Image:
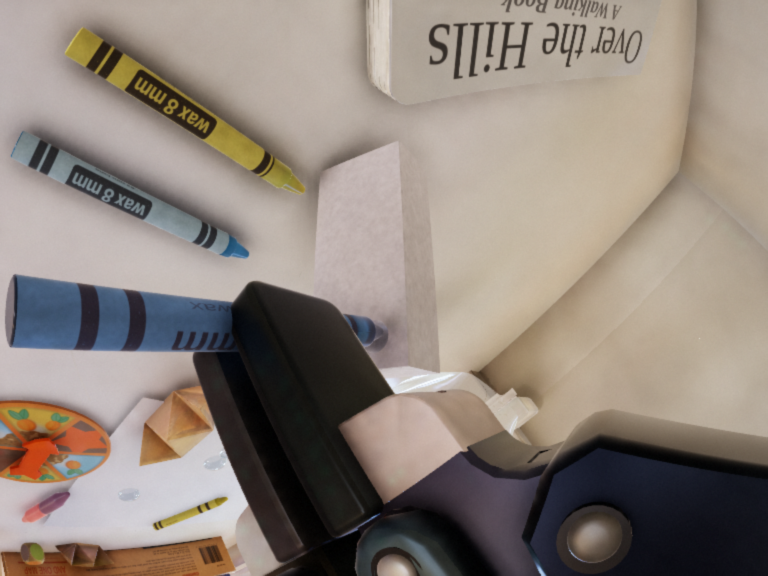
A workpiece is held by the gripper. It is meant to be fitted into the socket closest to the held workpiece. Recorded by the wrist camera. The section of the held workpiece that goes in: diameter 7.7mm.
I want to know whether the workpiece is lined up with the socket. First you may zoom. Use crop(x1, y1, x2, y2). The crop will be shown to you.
crop(330, 270, 430, 370)
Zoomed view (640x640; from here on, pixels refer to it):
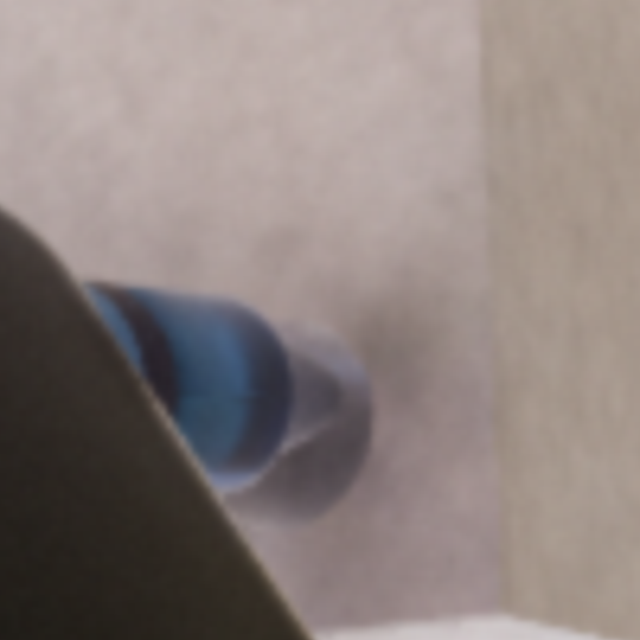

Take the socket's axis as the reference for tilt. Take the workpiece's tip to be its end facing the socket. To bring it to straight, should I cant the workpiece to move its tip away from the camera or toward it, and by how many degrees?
Tip toward the camera, 6.8°

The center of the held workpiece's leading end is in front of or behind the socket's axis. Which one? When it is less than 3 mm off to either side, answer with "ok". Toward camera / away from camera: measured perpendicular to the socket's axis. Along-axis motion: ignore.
ok

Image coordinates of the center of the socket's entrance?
(280, 425)

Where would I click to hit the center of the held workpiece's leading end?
(320, 396)

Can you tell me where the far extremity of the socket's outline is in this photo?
(197, 396)

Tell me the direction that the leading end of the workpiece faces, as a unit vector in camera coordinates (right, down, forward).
[0.45, 0.11, 0.88]

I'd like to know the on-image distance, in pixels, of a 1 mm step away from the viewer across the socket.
19.7

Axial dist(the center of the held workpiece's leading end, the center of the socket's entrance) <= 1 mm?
Yes

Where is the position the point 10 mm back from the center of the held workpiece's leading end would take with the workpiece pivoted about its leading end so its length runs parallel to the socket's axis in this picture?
(186, 348)

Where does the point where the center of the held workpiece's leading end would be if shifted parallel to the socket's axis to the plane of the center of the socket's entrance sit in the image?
(323, 397)

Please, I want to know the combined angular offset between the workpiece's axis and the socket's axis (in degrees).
10.9°
